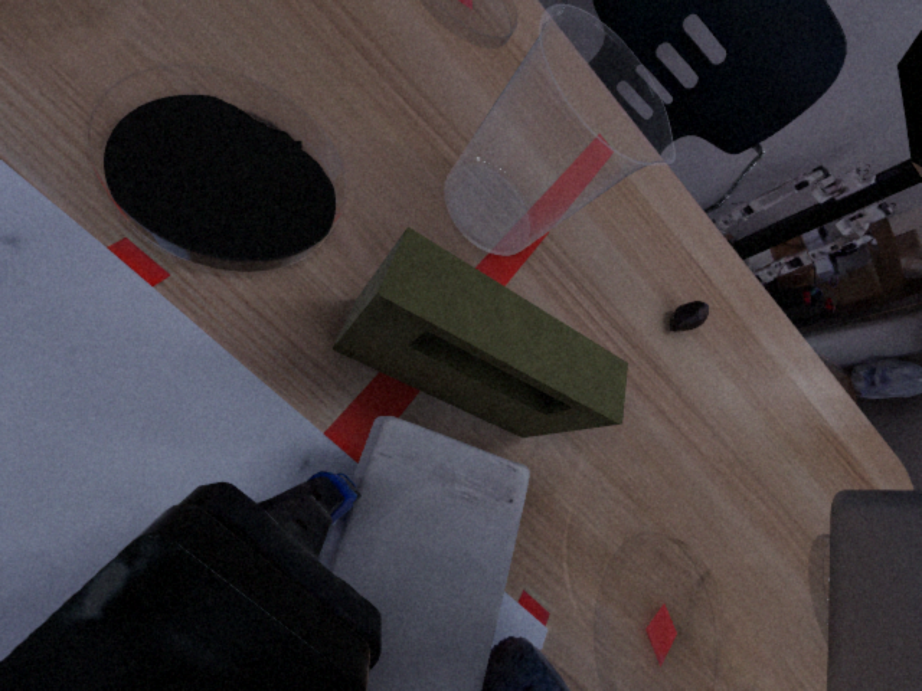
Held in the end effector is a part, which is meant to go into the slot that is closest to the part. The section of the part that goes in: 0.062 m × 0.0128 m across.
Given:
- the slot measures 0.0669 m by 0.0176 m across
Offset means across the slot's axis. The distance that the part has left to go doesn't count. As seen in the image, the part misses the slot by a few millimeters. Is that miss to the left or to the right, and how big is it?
To the left, 6.3 mm
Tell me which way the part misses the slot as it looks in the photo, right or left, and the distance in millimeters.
Left, 6.3 millimeters
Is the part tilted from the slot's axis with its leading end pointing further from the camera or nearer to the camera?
nearer
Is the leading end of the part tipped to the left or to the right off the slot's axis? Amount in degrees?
right, 1°
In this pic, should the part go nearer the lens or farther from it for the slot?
Nearer
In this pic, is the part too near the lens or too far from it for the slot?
Too far
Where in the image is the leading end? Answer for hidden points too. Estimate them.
(458, 441)
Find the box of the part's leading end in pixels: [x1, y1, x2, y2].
[378, 411, 533, 467]
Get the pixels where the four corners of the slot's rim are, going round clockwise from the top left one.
(407, 345), (427, 330), (574, 408), (544, 414)
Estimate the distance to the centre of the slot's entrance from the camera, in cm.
15.1 cm
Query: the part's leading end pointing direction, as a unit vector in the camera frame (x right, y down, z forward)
[0.29, -0.89, 0.35]
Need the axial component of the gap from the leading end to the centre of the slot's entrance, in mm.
25.1 mm
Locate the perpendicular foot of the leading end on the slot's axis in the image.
(476, 441)
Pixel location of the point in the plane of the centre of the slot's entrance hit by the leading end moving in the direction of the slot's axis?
(475, 380)
